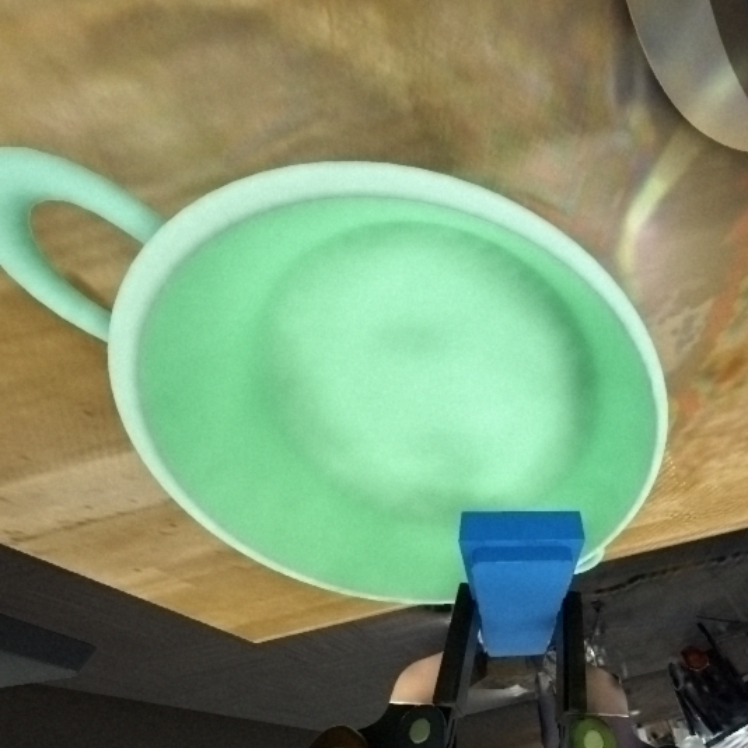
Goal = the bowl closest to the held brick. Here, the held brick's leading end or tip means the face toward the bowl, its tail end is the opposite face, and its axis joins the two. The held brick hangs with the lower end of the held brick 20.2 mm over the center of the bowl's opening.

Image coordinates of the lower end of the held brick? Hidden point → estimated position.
(518, 586)
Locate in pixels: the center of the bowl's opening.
(447, 497)
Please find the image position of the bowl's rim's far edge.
(465, 598)
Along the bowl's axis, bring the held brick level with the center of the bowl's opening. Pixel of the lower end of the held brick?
(512, 544)
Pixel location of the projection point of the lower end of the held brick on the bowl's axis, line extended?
(445, 544)
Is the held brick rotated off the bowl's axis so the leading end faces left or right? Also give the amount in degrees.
6 degrees right
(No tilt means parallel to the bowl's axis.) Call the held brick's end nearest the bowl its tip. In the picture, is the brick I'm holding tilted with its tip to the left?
No
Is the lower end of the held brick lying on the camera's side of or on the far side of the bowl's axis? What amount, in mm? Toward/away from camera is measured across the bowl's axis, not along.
30.7 mm to the far side
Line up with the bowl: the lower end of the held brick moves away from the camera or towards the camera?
towards
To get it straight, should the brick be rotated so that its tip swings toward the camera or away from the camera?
Away from the camera
